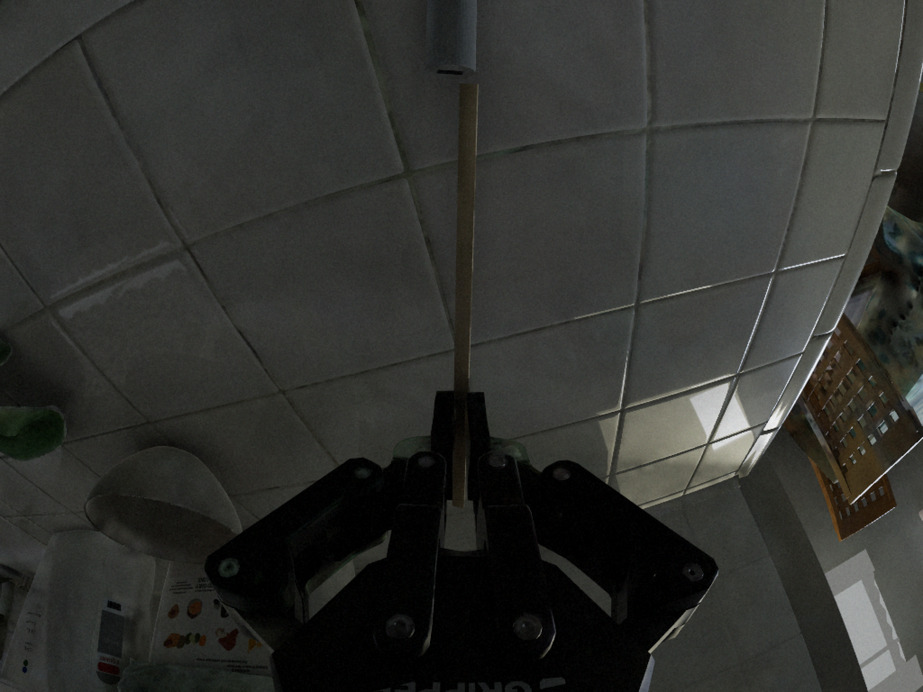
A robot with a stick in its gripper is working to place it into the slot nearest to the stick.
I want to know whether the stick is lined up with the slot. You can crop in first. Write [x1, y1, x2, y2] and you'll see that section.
[380, 40, 530, 190]
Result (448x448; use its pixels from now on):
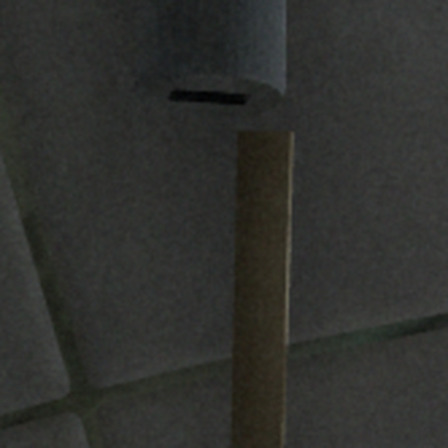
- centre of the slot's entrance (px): (209, 97)
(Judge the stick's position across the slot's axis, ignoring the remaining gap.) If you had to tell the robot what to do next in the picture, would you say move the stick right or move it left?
I'd say move it left.
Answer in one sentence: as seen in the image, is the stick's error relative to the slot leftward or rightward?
Its error is rightward.
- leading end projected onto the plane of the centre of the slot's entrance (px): (266, 96)
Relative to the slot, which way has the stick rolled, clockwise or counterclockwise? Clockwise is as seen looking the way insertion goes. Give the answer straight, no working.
counterclockwise
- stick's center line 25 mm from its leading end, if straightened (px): (260, 370)
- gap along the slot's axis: 3.8 mm
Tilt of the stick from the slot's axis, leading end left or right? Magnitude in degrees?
0°
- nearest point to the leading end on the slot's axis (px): (208, 131)
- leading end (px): (265, 131)
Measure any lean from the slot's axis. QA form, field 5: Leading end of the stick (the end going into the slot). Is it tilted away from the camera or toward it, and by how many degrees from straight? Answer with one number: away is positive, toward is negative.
-12°
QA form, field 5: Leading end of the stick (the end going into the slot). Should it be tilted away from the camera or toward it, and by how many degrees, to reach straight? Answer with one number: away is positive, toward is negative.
12°
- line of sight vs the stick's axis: 86°
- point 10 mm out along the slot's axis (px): (206, 189)
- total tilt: 12°
